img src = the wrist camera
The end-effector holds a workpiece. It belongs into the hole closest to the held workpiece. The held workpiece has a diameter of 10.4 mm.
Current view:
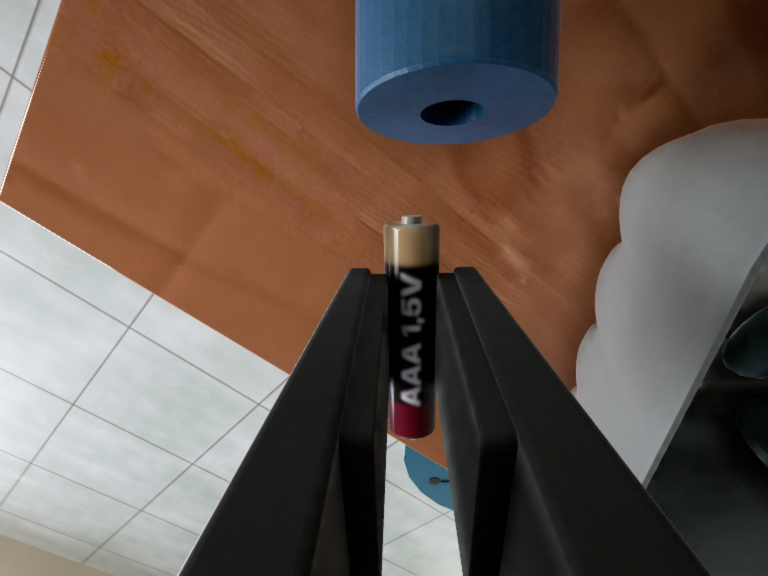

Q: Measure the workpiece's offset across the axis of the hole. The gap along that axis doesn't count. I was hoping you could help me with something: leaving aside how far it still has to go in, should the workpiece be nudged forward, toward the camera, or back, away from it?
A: back
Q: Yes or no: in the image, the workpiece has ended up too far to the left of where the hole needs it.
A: Yes
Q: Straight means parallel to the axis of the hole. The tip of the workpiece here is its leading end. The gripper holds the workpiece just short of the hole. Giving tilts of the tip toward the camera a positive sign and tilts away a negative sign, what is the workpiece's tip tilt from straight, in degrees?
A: +13°
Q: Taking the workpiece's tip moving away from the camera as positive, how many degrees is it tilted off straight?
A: -13°
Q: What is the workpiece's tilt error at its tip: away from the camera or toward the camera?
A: The tip is off by 13° toward the camera.
